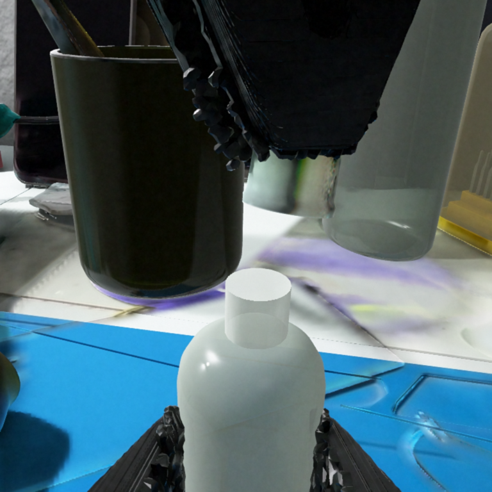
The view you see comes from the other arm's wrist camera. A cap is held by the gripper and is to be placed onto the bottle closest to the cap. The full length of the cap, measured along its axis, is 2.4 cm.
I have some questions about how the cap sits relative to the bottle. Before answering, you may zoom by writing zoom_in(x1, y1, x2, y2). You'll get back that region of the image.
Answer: zoom_in(170, 120, 370, 320)
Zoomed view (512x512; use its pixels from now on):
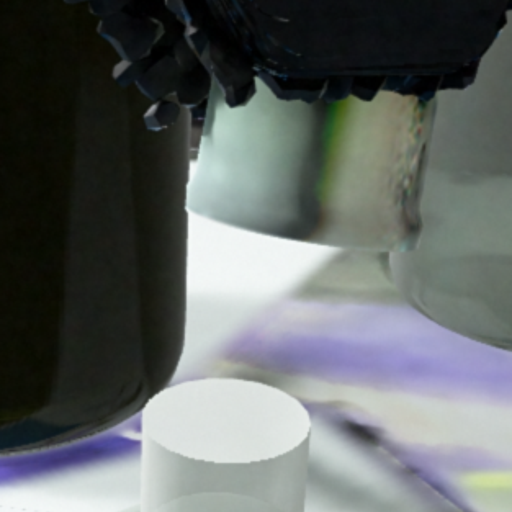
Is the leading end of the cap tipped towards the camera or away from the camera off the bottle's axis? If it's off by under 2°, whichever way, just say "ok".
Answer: towards
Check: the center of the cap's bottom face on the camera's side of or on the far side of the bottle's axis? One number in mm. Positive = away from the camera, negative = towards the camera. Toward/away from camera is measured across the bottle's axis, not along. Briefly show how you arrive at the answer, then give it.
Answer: Leading end at (301, 226), bottle at (226, 417)
Gap along the axis ≈ 12.0 mm
Pushed straight on, it lands at (290, 395)
Its miss has a component of 26.0 px away from the camera
Scale that way ≈ 7.44 px/mm
Offset = 26.0 / 7.44 = 3.5 mm
Answer: 3.5
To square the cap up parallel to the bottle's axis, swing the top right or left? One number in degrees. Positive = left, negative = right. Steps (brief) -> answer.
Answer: Leading end at (301, 226)
10 mm back along its center line: (329, 64)
If it were straight, that would be at (311, 67)
The difference has a component of 19.0 px right
At about 16.79 px/mm, that's 19.0 / 16.79 = 1.1 mm
Its top leans asin(1.1 / 10) = 6° that way, so its leading end points left
Answer: 6
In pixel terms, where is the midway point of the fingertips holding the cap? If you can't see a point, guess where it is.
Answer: (298, 81)
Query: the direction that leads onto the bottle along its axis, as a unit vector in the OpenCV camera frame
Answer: [-0.02, 0.90, 0.43]
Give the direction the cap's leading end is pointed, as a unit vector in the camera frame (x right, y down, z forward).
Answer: [-0.15, 0.97, 0.21]
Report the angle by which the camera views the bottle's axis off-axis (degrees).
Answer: 60°
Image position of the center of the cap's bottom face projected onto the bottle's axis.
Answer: (233, 243)
